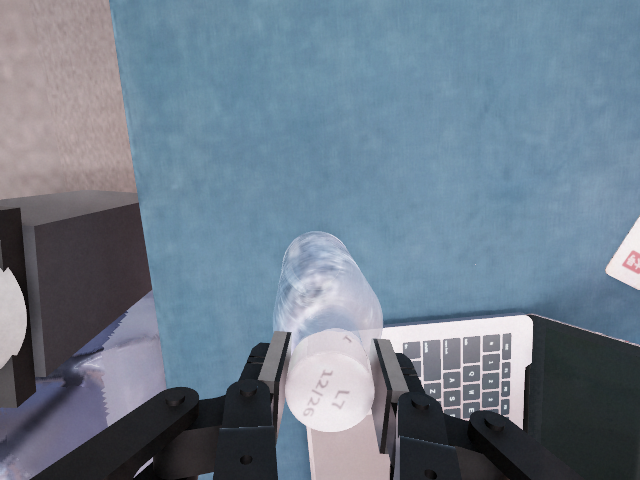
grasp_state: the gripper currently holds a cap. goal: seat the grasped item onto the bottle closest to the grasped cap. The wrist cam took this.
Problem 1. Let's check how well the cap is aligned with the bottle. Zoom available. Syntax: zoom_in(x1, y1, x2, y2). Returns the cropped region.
zoom_in(260, 290, 380, 410)
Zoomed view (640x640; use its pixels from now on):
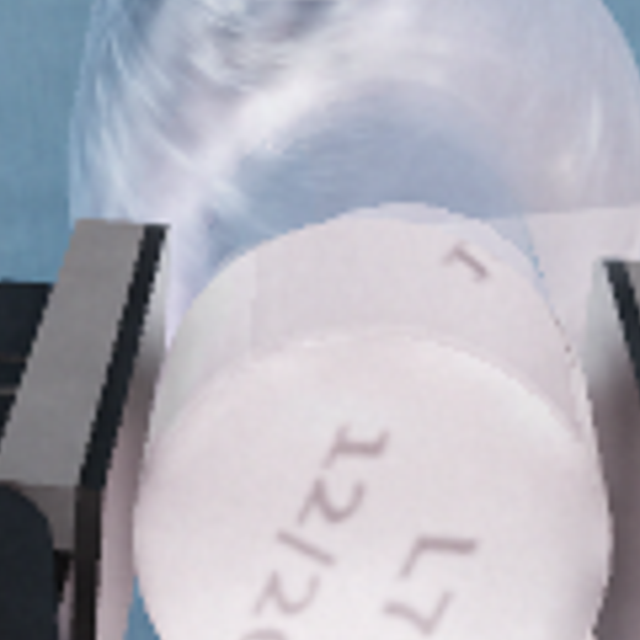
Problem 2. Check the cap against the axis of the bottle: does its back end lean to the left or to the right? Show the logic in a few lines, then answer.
Leading end at (370, 419)
10 mm back along its center line: (369, 496)
If it were straight, that would be at (380, 497)
The difference has a component of 10.5 px to the left
At about 14.46 px/mm, that's 10.5 / 14.46 = 0.7 mm
Its back end leans asin(0.7 / 10) = 4° that way, so its leading end points to the right
=> Left
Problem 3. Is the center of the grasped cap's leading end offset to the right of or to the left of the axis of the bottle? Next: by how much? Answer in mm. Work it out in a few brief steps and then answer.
Leading end at (370, 419), bottle at (397, 355)
Gap along the axis ≈ 10.7 mm
Pushed straight on, it lands at (361, 347)
Its miss has a component of 35.0 px to the left
Scale that way ≈ 12.59 px/mm
Offset = 35.0 / 12.59 = 2.8 mm
=> Left, 2.8 mm
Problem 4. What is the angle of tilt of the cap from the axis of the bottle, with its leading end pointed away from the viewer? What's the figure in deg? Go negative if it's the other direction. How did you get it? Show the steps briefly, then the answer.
If it were straight, the cap would be seen about 31° from end-on
It's seen about 30° from end-on
Its back end leans 31 - 30 = 1° toward the viewer, so its leading end points away from the viewer
=> 1
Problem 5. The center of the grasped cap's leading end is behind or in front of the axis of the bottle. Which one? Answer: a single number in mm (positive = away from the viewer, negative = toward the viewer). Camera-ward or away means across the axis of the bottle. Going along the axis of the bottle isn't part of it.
-1.2
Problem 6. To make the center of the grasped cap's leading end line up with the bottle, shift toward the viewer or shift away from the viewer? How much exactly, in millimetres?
Away, 1.2 mm
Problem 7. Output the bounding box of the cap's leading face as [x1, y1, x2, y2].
[154, 216, 588, 614]
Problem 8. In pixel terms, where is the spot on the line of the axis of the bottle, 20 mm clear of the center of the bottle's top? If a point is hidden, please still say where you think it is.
(421, 500)
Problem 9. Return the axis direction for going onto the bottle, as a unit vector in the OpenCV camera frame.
[-0.04, -0.20, 0.98]
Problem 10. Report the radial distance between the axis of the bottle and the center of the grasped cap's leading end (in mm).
3.0 mm
